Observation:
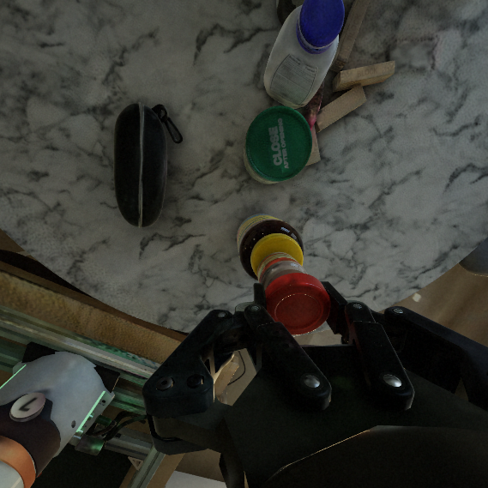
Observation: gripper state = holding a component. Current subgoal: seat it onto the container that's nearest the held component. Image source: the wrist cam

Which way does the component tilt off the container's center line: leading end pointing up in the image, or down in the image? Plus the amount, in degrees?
Up, 12.7°

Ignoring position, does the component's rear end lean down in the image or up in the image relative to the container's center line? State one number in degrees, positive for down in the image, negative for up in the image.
12.7

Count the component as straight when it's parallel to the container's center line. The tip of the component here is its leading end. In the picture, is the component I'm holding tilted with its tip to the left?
No

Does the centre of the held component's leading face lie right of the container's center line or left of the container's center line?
Left

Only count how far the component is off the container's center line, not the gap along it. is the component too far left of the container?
yes

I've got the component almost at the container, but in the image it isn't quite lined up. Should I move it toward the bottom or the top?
bottom

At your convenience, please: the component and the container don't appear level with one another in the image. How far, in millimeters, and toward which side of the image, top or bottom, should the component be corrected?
Toward the bottom, 8 mm

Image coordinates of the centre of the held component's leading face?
(293, 299)

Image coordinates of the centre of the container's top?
(289, 291)

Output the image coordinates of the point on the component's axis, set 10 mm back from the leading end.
(296, 308)

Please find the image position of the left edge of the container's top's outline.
(265, 291)

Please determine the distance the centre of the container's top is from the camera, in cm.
19.5 cm

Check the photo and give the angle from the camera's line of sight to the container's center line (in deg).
27.3°

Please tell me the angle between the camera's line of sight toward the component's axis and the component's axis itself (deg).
39.3°

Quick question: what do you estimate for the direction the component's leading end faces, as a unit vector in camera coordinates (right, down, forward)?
[0.02, -0.51, 0.86]

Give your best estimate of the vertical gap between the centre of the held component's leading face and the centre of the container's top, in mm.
33 mm

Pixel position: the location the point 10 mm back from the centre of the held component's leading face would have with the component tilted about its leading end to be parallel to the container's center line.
(297, 305)

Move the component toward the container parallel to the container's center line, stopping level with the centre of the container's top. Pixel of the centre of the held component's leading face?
(283, 282)
